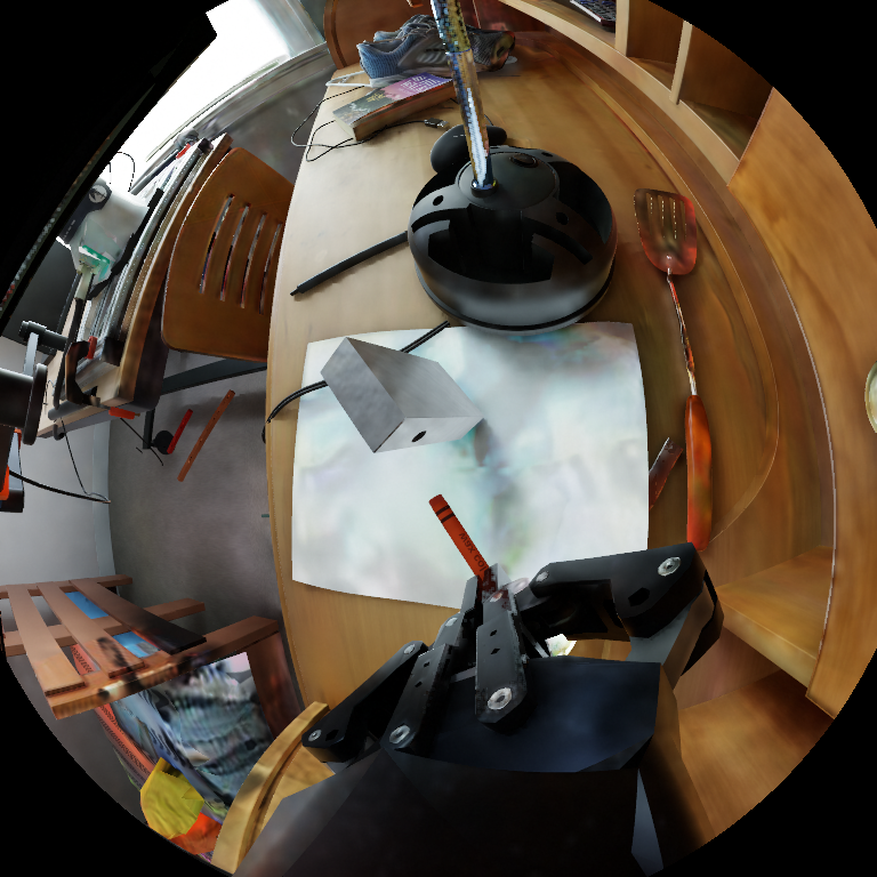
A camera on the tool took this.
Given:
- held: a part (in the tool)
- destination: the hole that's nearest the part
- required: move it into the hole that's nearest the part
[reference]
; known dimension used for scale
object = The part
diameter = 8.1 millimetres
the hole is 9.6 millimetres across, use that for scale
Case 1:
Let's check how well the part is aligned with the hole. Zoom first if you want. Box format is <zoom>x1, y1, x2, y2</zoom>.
<zoom>310, 400, 490, 580</zoom>
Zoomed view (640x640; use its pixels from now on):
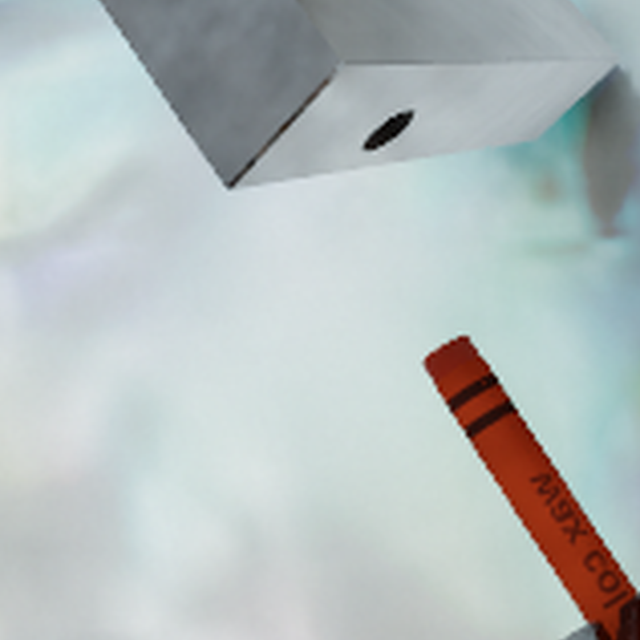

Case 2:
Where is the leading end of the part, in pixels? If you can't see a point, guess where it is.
(443, 348)

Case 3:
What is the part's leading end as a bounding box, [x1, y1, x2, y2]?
[420, 332, 467, 363]

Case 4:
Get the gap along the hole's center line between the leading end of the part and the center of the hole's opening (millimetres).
31

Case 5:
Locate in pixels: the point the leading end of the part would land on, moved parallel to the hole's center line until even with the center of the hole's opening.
(317, 177)

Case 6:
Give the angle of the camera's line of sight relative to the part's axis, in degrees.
80

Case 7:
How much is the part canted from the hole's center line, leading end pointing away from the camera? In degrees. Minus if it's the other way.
3

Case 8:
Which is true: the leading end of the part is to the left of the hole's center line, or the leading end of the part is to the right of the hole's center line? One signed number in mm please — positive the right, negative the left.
-12

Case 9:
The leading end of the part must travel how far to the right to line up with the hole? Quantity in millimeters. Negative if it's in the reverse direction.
12

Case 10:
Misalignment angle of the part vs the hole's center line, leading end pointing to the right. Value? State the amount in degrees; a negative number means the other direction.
4

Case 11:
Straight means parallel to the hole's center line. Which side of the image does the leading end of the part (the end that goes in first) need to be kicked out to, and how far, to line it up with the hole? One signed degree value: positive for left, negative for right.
4°

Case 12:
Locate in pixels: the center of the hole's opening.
(388, 131)
